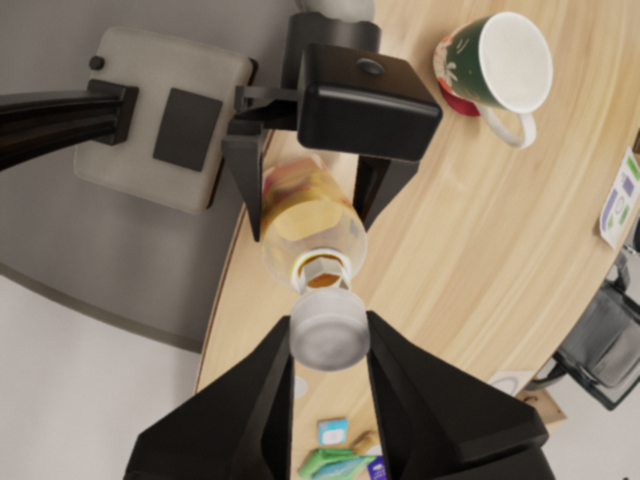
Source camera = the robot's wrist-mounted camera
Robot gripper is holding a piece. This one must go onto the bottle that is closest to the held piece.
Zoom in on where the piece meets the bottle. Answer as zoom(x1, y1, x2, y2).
zoom(230, 190, 410, 370)
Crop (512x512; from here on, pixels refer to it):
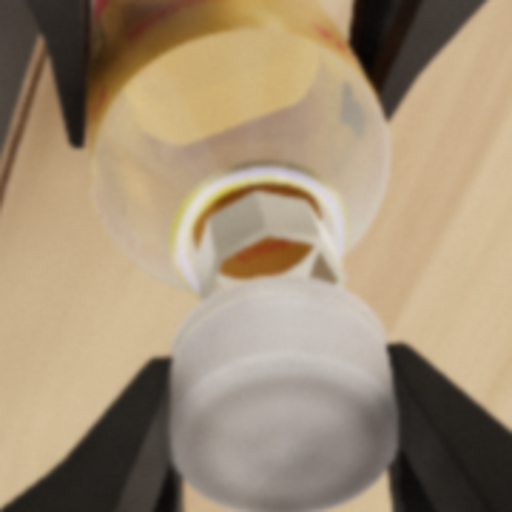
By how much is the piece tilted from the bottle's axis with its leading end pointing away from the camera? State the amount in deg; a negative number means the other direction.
2
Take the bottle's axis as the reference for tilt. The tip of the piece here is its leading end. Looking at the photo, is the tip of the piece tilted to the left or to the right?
To the right.
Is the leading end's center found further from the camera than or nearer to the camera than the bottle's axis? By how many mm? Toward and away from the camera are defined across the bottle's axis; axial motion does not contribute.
Nearer, 5.5 mm
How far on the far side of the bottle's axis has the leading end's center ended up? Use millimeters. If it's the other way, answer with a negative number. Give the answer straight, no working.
-5.5
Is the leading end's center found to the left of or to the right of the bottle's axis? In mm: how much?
Left, 2.0 mm
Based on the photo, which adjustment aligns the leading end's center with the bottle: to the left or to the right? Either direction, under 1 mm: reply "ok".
Right
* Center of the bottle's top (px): [274, 290]
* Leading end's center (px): [279, 365]
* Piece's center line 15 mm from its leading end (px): [284, 443]
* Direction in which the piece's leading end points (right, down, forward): [-0.02, -0.42, 0.91]
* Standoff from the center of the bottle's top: 24.7 mm
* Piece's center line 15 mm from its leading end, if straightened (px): [299, 442]
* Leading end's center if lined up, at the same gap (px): [301, 390]
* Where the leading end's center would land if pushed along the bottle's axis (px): [255, 266]
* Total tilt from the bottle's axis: 7°
